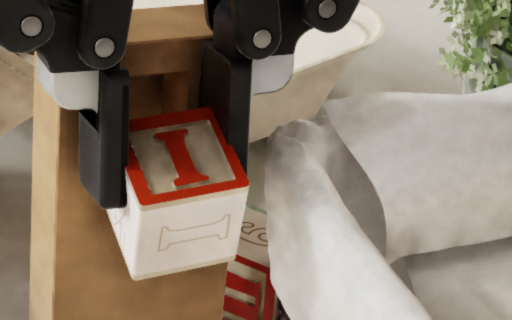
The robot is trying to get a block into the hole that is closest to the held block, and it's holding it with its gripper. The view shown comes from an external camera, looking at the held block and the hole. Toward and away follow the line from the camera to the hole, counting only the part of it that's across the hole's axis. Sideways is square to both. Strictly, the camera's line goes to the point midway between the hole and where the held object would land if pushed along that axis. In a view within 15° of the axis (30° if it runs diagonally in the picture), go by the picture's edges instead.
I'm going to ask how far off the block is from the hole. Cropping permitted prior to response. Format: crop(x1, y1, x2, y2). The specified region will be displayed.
crop(0, 0, 300, 300)
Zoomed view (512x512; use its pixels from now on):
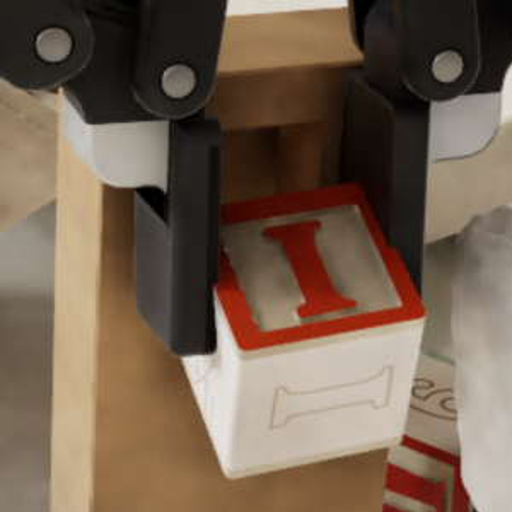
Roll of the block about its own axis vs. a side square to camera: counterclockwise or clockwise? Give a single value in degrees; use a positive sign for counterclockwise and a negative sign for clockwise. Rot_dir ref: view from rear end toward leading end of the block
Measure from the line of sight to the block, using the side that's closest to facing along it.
-19
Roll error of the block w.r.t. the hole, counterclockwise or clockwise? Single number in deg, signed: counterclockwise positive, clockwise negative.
6
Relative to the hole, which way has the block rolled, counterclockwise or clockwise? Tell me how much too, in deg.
counterclockwise, 6 deg
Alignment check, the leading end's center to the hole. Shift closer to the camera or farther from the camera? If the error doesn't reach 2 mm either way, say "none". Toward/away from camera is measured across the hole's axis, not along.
closer
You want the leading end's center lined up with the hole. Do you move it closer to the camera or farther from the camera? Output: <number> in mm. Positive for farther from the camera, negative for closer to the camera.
-6.8
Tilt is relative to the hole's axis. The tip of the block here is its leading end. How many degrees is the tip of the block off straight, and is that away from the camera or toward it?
14°, toward the camera
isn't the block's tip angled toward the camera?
yes
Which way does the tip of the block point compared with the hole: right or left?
Right
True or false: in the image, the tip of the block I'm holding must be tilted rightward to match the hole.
False
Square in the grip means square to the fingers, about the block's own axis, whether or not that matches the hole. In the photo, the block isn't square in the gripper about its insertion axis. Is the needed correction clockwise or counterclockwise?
Clockwise
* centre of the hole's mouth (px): (230, 217)
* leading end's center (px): (267, 262)
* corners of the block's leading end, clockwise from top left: (183, 210), (364, 180), (344, 309), (174, 341)
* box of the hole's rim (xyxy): [137, 120, 323, 313]
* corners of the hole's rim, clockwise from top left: (144, 138), (323, 120), (309, 290), (137, 313)
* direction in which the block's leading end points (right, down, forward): [-0.34, -0.71, 0.61]
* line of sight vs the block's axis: 50 deg
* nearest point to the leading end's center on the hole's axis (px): (245, 235)
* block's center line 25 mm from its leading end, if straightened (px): (328, 337)
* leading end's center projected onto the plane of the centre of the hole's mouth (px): (253, 243)
